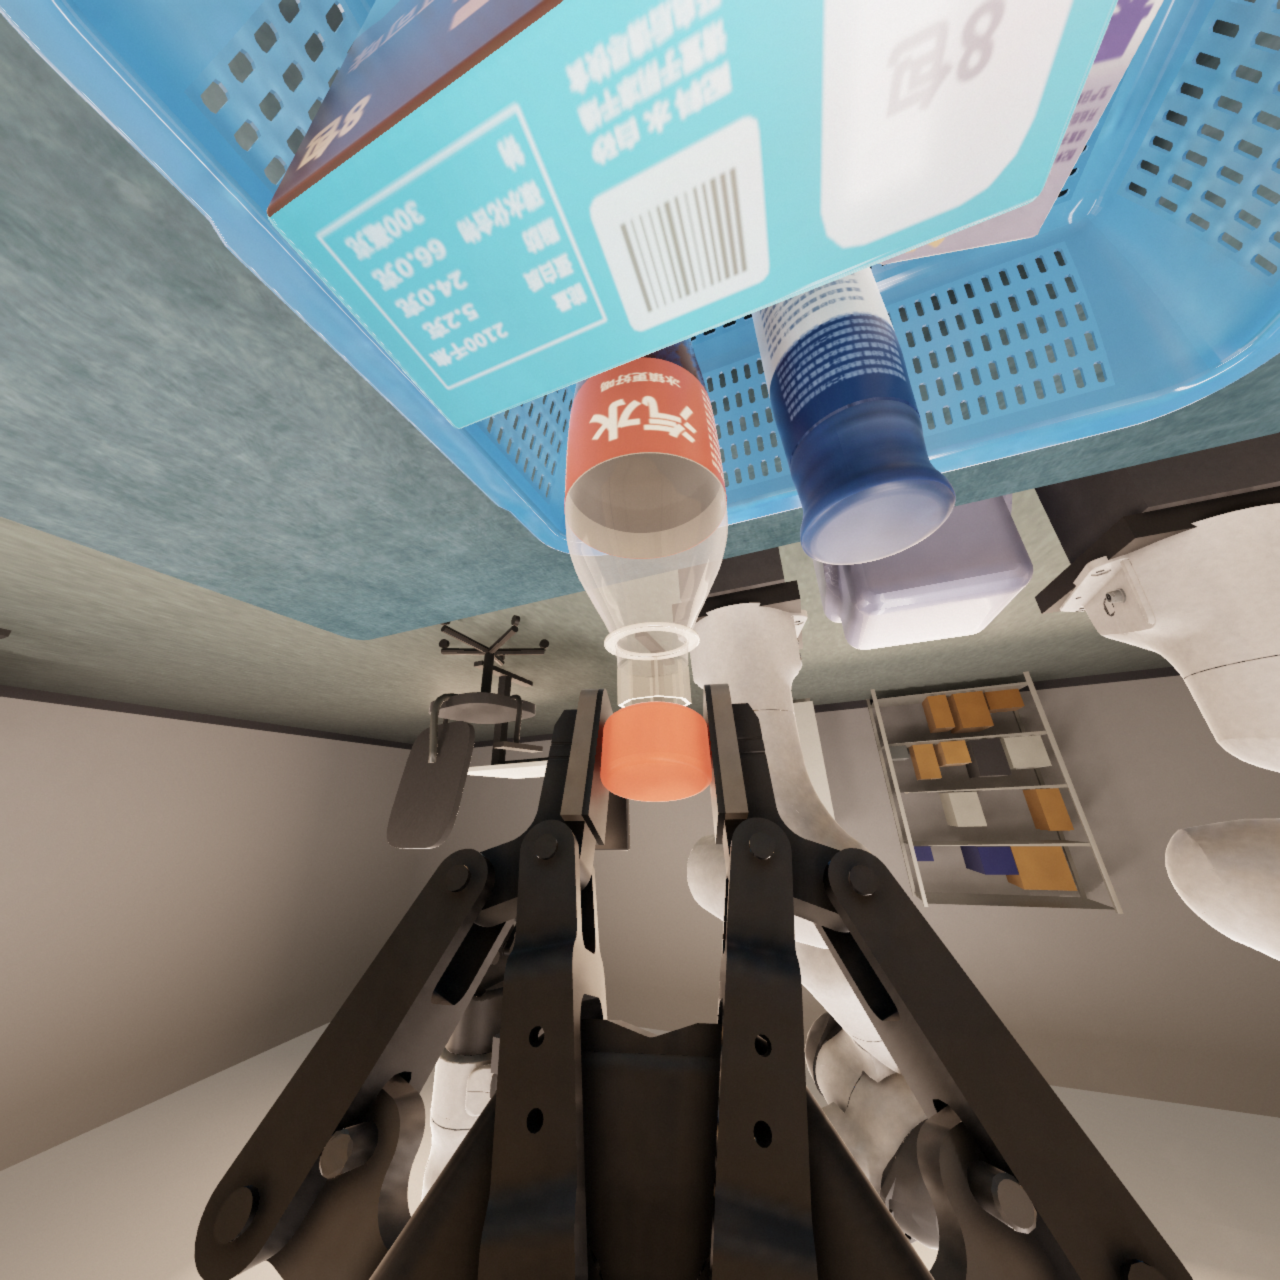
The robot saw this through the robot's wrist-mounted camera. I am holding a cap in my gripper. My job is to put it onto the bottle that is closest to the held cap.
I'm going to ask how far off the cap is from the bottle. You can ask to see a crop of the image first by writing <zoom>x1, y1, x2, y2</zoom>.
<zoom>550, 590, 760, 800</zoom>
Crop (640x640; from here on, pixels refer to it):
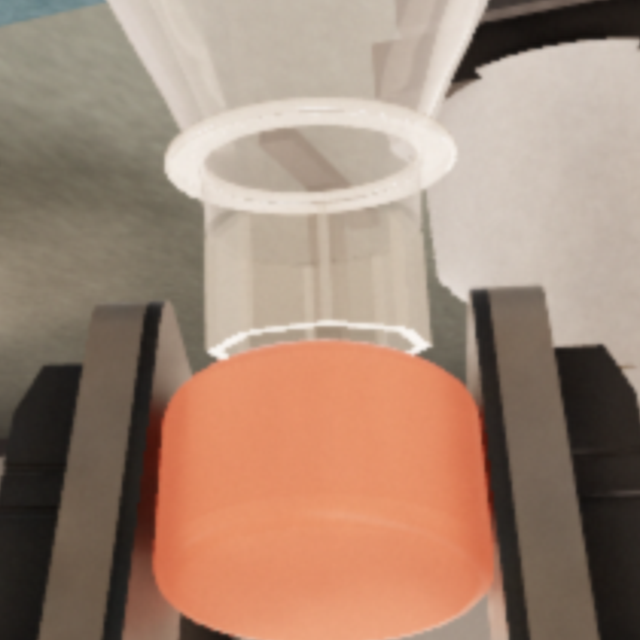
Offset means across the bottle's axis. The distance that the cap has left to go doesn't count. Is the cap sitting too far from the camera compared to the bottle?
No
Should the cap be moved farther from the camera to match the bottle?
Yes
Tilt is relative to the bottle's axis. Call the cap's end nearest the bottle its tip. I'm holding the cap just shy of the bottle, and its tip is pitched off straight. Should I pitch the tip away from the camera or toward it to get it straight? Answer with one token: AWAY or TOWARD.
TOWARD
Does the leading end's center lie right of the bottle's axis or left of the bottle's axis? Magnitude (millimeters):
0.2 mm left
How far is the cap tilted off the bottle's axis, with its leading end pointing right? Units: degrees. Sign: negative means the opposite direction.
1
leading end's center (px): x=320, y=416
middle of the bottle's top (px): x=319, y=349
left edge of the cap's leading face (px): x=165, y=420
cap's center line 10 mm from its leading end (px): x=323, y=517
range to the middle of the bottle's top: 14.0 cm
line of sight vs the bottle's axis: 77 deg
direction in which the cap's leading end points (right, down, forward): [0.00, -0.76, 0.65]
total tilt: 19 deg
